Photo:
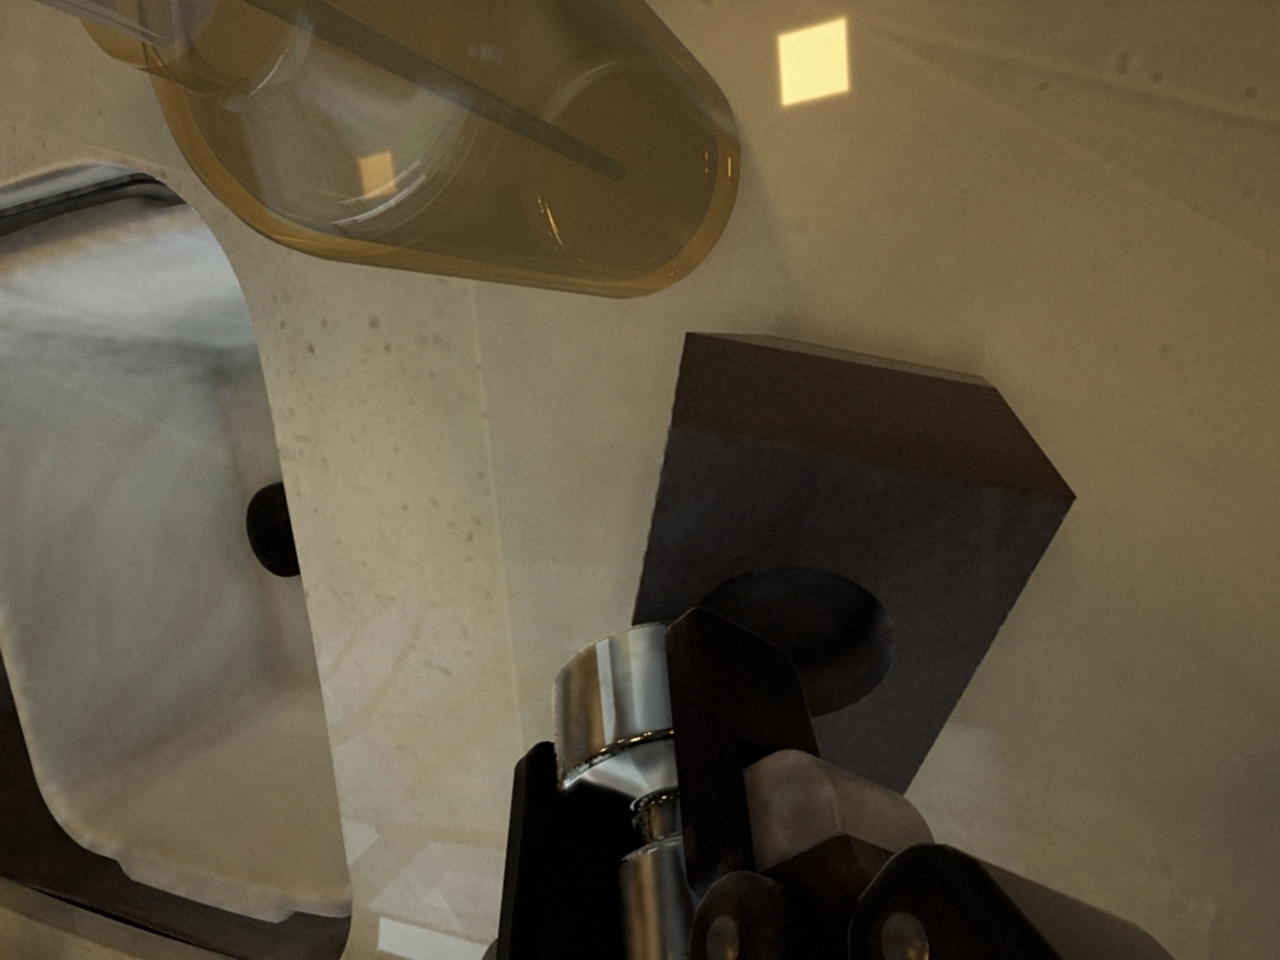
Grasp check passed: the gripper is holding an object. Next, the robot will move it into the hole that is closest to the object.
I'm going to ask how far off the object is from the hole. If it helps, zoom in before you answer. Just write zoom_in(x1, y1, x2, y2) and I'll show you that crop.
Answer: zoom_in(280, 280, 960, 960)
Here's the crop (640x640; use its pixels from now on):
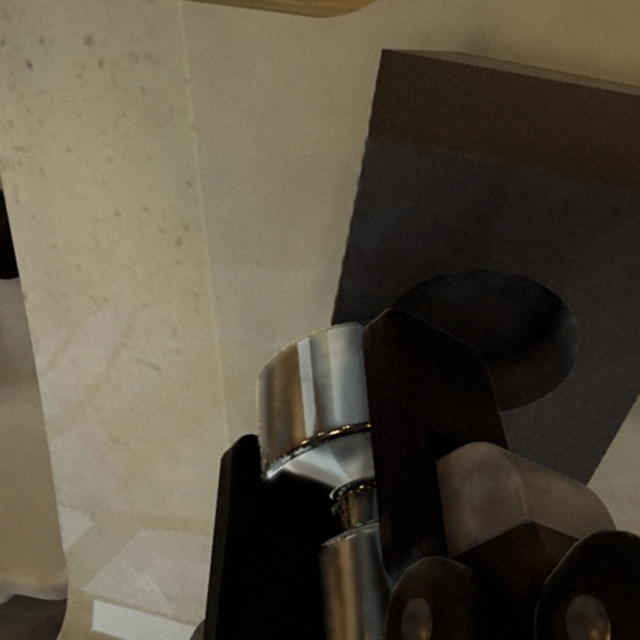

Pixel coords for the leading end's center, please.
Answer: (354, 375)

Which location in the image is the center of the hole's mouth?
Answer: (477, 346)

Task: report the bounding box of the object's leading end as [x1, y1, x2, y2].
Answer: [255, 316, 451, 423]

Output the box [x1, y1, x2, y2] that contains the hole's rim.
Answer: [379, 269, 578, 413]

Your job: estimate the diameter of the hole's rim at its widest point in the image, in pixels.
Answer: 199 px

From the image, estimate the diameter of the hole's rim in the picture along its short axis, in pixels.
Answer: 144 px

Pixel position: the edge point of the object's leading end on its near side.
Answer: (354, 317)

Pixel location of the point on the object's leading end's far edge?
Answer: (355, 421)

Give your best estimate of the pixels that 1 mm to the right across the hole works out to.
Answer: 5.4

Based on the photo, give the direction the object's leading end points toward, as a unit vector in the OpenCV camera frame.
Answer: [-0.13, -0.69, 0.71]

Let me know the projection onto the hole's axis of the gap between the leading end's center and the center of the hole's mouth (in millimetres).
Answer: 8.0 mm

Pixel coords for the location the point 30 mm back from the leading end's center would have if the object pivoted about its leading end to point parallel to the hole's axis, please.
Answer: (335, 533)

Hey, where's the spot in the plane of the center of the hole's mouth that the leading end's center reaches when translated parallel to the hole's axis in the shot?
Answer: (358, 343)

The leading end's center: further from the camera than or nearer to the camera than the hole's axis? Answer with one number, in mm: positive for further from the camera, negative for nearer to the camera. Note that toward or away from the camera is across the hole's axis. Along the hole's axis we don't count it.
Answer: 0.6

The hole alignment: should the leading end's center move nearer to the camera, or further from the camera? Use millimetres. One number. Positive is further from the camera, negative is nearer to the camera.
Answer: -0.6

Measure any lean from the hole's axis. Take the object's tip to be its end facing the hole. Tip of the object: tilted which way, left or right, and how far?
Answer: 13.2° to the left

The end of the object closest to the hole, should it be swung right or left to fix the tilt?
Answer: It should be swung right.

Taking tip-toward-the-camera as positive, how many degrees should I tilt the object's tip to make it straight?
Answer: -13.4 degrees

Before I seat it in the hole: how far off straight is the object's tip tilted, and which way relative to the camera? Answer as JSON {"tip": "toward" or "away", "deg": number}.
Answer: {"tip": "toward", "deg": 13.4}
